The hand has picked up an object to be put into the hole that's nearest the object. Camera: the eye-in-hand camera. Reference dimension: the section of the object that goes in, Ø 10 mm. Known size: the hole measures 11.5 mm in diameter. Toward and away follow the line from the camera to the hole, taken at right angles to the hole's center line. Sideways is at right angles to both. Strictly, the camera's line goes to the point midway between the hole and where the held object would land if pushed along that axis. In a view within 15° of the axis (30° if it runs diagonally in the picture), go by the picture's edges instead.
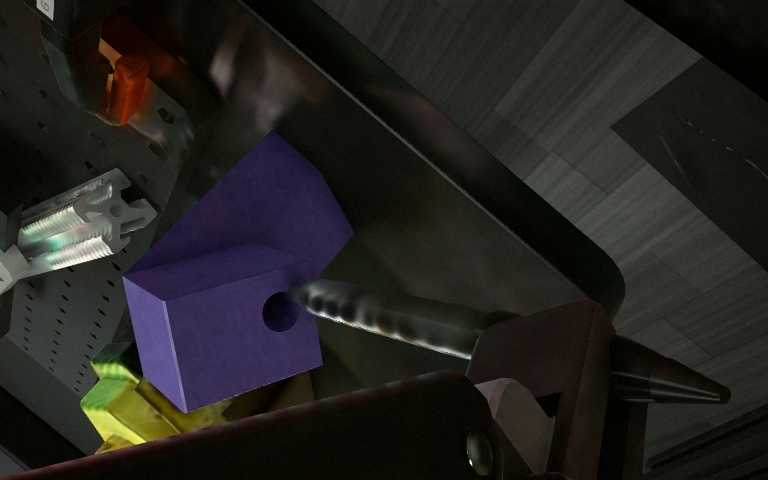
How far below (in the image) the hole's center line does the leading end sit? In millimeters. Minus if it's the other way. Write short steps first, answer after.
Leading end at (297,292), hole at (281,311)
Gap along the axis ≈ 1.6 mm
Pushed straight in, it lands at (295,291)
Its miss has a component of 24.7 px up in the image
Scale that way ≈ 3.57 px/mm
Offset = 24.7 / 3.57 = 6.9 mm
=> -6.9
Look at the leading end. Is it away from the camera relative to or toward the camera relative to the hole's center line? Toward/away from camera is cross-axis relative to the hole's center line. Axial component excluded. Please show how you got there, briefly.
Leading end at (297,292), hole at (281,311)
Gap along the axis ≈ 1.6 mm
Pushed straight in, it lands at (295,291)
Its miss has a component of 4.1 px away from the camera
Scale that way ≈ 3.12 px/mm
Offset = 4.1 / 3.12 = 1.3 mm
=> away
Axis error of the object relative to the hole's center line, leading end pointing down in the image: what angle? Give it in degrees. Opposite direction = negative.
3
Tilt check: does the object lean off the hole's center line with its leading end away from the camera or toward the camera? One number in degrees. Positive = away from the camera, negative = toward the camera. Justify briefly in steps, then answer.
If it were straight, the object would be seen about 29° from end-on
It's seen about 23° from end-on
Its tail end leans 29 - 23 = 6° toward the camera, so its leading end points away from the camera
=> 6
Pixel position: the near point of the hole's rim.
(264,304)
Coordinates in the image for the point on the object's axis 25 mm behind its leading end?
(335,301)
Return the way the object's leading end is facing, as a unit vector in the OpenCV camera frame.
[-0.47, -0.04, 0.88]
